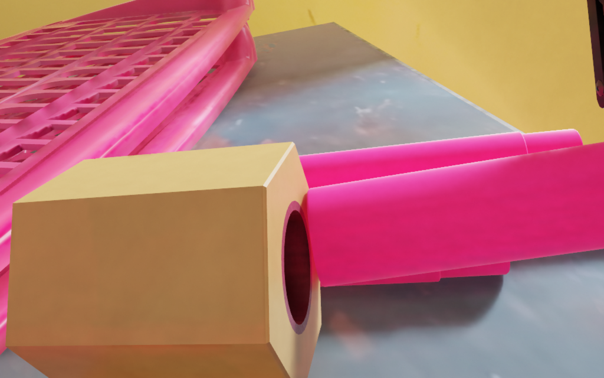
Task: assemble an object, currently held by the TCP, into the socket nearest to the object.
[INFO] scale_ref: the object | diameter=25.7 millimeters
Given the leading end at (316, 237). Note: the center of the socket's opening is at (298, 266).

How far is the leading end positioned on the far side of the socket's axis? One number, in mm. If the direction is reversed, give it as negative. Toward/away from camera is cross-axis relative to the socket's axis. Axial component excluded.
14
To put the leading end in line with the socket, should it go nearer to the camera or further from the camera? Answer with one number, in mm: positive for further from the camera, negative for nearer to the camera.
-14
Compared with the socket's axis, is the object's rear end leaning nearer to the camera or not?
No
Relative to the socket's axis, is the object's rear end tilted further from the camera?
Yes
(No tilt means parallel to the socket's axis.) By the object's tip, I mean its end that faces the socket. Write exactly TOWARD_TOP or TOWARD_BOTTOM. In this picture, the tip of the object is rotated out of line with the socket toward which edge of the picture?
TOWARD_BOTTOM
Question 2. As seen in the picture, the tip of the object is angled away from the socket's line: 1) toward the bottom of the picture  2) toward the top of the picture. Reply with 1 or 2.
1
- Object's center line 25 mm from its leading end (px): (412, 223)
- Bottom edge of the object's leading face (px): (323, 287)
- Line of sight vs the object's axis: 84 deg
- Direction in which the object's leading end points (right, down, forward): [-0.98, 0.15, 0.12]
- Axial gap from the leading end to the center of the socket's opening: 2 mm
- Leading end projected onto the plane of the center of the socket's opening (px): (309, 237)
